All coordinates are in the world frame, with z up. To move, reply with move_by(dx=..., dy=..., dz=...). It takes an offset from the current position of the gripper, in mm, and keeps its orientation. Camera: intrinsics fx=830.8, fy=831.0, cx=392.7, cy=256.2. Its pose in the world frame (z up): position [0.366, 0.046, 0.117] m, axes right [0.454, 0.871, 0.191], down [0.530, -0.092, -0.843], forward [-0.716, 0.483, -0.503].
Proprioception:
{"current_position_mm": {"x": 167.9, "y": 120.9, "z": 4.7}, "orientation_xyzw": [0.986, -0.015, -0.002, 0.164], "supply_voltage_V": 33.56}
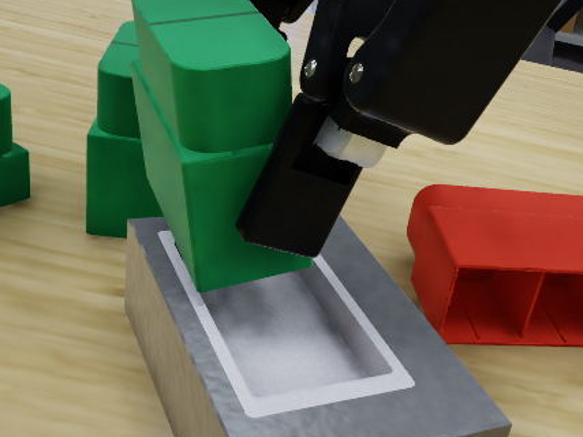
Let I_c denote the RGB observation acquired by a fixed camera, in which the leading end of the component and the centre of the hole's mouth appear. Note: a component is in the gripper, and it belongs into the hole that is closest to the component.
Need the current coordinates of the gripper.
{"x": 167.9, "y": 120.9, "z": 4.7}
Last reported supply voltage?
33.56 V
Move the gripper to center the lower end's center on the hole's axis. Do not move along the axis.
move_by(dx=34.0, dy=3.9, dz=0.0)
